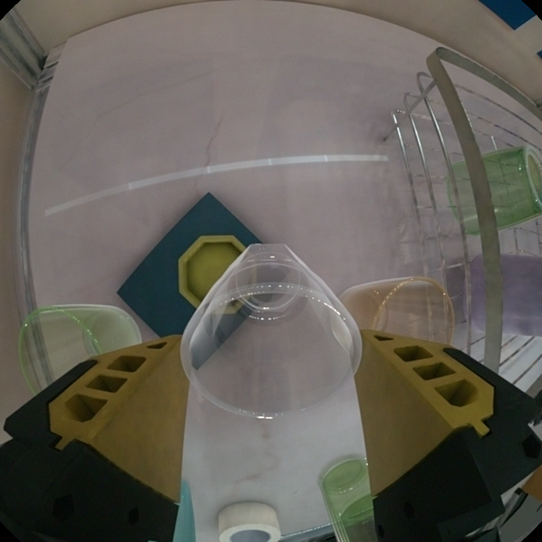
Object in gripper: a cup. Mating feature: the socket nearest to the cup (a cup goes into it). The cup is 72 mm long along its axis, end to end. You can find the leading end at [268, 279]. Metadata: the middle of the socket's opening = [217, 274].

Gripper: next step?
Swing the cup's rear end 7° to the right and 23° toward the top of the picture, pivoting on its leading end. Move the cup 31 mm to the left and 3 mm toward the top of the picture. Then guide it straight in.
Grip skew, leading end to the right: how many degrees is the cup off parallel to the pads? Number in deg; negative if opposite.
-1
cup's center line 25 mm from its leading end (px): [269, 300]
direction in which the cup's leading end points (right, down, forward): [-0.03, -0.39, 0.92]
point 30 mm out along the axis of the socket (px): [214, 275]
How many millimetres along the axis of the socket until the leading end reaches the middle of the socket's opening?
Can't tell exactly when looking along the axis: probably 18 to 36 mm. A side view would settle it.
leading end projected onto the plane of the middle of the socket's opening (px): [262, 278]
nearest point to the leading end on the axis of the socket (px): [214, 275]
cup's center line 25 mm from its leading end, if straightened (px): [275, 280]
